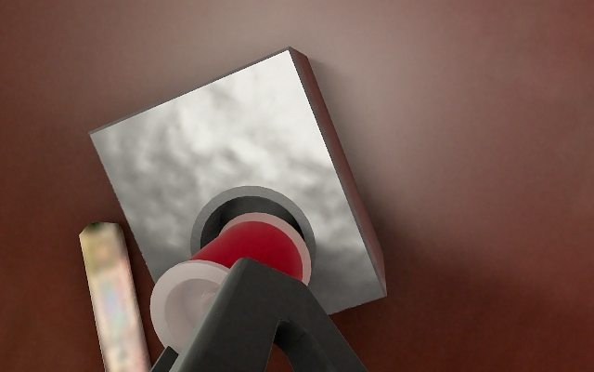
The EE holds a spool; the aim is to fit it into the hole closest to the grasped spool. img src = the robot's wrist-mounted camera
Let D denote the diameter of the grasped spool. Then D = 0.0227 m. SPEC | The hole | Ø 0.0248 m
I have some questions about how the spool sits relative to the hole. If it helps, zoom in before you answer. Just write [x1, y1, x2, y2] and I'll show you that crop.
[170, 140, 380, 350]
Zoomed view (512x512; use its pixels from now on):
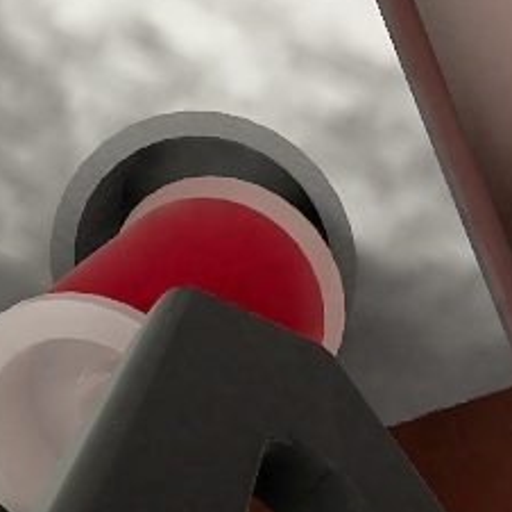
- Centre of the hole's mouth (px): (201, 265)
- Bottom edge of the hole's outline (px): (203, 390)
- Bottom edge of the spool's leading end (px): (235, 405)
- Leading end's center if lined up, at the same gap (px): (190, 280)
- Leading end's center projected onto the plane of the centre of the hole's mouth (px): (237, 276)
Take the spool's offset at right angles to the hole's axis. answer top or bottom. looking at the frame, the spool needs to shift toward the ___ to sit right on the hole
top
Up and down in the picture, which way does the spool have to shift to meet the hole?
Up
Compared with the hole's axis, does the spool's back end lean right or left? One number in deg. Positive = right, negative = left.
-11
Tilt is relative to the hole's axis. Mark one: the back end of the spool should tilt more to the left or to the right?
right
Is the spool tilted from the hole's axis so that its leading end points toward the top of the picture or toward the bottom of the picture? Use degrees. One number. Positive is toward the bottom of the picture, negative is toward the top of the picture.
-7
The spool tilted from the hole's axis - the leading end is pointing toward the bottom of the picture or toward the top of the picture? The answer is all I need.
Up
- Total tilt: 13 deg
